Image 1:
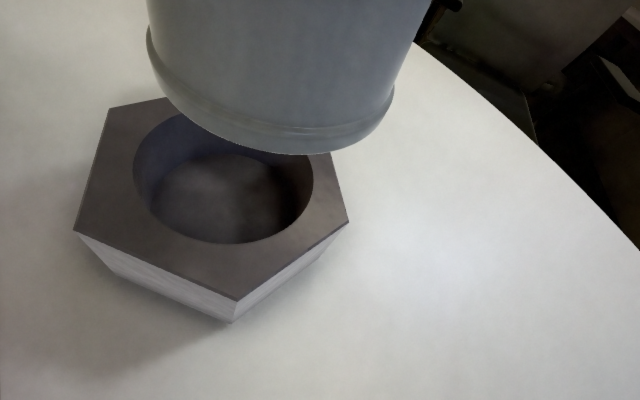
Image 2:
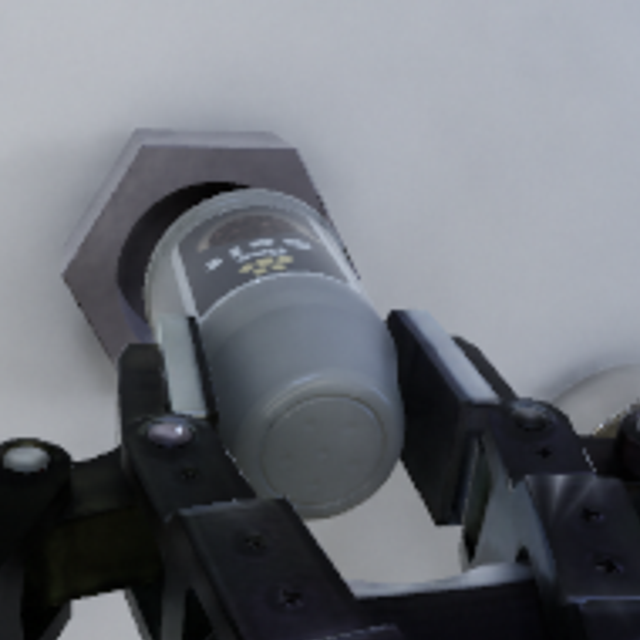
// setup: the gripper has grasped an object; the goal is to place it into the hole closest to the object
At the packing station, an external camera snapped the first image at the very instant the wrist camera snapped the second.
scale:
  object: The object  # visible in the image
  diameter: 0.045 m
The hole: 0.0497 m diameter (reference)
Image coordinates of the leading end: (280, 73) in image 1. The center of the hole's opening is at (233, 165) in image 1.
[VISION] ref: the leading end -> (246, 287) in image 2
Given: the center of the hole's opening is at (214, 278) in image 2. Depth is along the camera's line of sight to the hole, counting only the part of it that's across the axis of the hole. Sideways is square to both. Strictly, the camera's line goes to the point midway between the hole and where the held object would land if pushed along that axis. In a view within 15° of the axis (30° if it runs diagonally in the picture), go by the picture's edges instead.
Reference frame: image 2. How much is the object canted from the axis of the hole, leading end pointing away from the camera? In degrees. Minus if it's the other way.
-4
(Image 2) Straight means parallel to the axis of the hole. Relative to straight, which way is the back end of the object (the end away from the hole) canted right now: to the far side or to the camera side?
Far side
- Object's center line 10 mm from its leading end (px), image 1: (288, 20)
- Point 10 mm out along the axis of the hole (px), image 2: (219, 290)
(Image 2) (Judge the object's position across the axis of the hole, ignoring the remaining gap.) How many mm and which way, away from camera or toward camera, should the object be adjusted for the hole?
5.5 mm away from the camera.
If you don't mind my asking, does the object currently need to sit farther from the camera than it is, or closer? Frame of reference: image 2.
farther
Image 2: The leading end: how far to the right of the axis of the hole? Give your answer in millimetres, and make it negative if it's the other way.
5.7
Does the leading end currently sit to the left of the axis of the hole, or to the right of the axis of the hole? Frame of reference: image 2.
Right
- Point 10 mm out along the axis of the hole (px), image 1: (234, 142)
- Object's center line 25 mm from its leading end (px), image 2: (267, 333)
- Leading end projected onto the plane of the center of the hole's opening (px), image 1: (259, 172)
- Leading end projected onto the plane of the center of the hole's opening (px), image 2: (224, 249)
